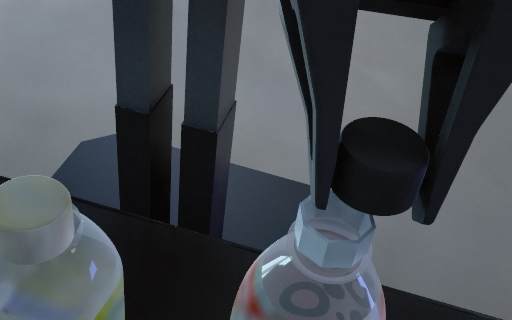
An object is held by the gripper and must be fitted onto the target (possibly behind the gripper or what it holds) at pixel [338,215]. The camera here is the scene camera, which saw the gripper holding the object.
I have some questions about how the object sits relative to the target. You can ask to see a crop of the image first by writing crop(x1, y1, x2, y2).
crop(290, 100, 510, 320)
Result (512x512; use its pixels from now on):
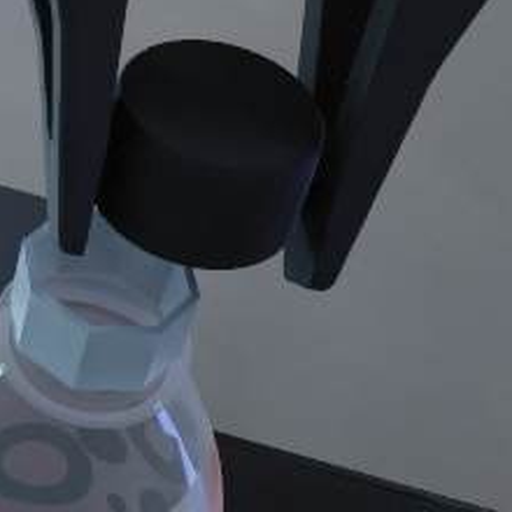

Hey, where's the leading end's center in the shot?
(192, 192)

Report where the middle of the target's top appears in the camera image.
(111, 268)

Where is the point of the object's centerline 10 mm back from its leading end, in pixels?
(208, 137)

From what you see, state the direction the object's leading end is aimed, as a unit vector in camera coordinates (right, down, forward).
[-0.12, 0.79, 0.60]

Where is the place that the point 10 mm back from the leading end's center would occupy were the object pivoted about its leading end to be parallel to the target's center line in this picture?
(208, 140)

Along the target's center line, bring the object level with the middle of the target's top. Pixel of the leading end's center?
(168, 267)

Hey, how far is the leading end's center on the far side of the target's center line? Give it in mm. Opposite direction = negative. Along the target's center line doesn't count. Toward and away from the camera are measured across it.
4

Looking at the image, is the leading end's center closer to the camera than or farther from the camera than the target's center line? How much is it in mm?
4 mm farther

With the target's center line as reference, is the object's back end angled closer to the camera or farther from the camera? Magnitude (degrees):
4° farther

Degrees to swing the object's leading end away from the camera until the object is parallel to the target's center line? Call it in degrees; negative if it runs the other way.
4
